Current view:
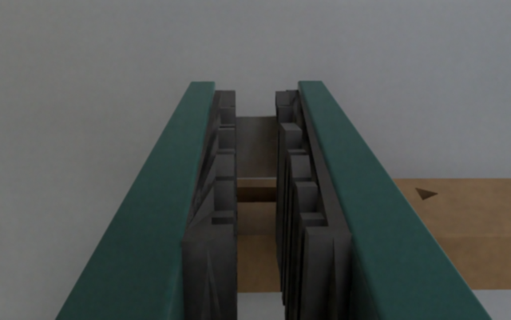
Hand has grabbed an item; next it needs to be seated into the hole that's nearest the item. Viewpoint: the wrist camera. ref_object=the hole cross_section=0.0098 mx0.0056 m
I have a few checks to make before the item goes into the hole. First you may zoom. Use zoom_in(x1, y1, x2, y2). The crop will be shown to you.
zoom_in(170, 60, 370, 260)
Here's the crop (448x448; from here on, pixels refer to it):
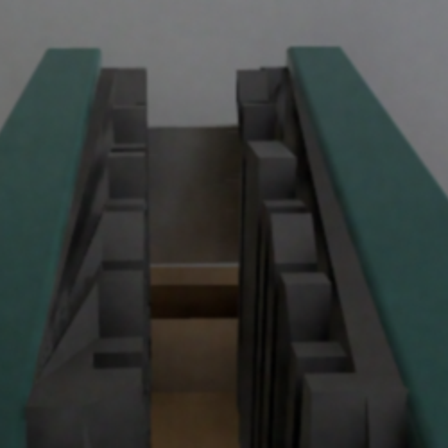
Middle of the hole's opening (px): [188, 301]
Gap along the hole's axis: 7.1 mm
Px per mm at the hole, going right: 11.0

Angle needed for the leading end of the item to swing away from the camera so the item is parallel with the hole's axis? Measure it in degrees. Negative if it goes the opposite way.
-9
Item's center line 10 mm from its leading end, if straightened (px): [189, 138]

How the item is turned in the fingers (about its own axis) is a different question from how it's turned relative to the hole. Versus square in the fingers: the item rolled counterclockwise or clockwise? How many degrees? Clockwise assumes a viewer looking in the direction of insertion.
1 deg counterclockwise
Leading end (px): [188, 246]
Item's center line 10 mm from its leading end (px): [188, 148]
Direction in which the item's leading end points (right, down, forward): [0.00, 0.79, 0.61]

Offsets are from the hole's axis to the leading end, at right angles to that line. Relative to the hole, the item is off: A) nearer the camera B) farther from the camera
A

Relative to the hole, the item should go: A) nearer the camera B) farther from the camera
B
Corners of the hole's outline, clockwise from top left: [134, 285], [240, 284], [244, 318], [133, 319]
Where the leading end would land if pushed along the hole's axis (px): [187, 315]
